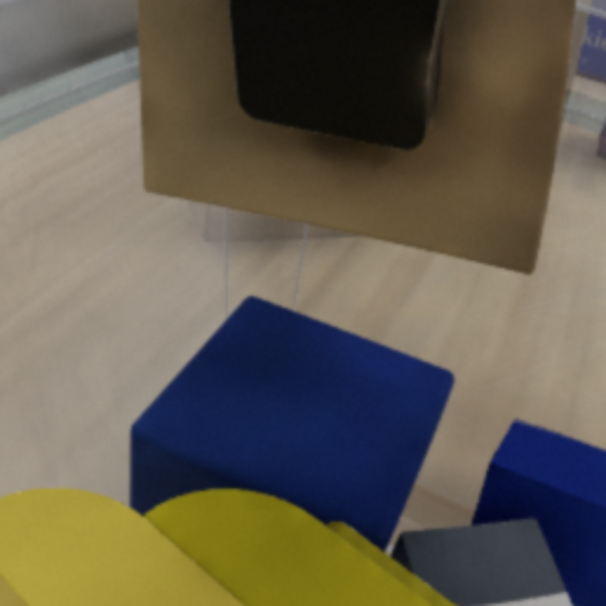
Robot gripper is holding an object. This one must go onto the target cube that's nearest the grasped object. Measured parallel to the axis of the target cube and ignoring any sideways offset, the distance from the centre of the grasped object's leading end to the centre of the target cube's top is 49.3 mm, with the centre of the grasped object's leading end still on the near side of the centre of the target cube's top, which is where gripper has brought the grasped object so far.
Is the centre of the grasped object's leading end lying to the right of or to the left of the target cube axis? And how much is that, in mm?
2 mm right
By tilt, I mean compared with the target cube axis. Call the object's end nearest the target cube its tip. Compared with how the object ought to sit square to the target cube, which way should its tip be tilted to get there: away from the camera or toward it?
Away from the camera
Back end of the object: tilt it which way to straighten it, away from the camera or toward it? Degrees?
Toward the camera, 6°
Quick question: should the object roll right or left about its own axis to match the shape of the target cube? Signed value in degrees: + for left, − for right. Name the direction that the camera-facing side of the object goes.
-4
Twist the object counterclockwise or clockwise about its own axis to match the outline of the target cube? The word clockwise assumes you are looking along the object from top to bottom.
Counterclockwise
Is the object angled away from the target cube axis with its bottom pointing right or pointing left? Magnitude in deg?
8 degrees right
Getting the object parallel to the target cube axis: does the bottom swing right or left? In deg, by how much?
8 degrees left
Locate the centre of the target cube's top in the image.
(308, 396)
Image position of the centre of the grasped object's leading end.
(372, 168)
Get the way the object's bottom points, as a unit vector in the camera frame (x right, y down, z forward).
[0.05, 0.87, 0.50]
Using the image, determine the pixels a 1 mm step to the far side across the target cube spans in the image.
3.5
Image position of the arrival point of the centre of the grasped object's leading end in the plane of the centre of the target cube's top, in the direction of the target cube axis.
(320, 399)
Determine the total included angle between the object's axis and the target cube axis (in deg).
10
